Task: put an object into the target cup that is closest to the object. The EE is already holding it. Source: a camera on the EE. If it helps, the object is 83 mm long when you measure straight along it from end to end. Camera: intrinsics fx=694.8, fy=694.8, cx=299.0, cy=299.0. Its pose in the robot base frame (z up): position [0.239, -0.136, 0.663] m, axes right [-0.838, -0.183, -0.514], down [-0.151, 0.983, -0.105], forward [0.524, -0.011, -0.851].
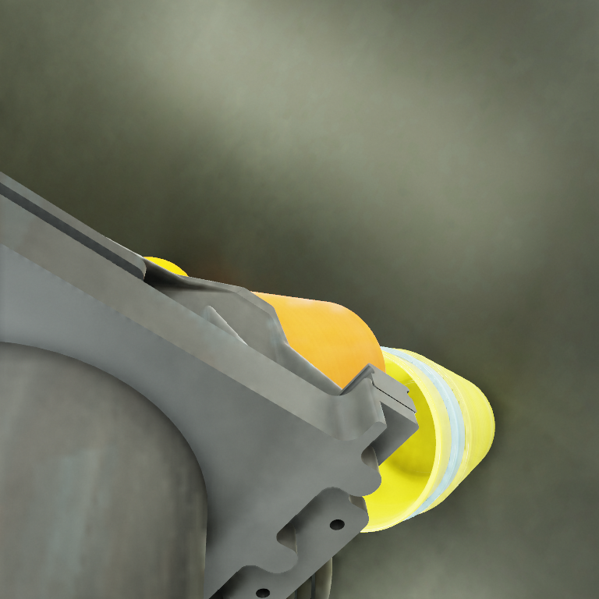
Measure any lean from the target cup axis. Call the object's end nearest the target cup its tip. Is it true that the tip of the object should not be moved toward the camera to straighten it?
Yes
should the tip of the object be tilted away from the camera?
yes
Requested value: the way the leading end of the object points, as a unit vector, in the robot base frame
[-0.05, -0.18, -0.98]
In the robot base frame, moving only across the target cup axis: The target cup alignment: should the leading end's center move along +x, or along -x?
-x
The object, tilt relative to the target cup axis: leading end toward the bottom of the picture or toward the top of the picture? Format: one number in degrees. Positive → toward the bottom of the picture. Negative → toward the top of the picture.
-9.3
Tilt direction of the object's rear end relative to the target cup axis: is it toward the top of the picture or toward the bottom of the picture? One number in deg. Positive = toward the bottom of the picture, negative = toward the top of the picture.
9.3
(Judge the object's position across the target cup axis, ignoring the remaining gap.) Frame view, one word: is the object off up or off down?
up
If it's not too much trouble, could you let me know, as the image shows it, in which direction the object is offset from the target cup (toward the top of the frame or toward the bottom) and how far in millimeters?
Toward the top of the frame, 27.4 mm
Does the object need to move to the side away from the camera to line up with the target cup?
Yes
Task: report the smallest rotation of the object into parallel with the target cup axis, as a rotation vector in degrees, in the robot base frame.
[10, -3, 0]
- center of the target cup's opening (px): (353, 437)
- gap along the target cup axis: 27.5 mm
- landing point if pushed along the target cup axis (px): (357, 371)
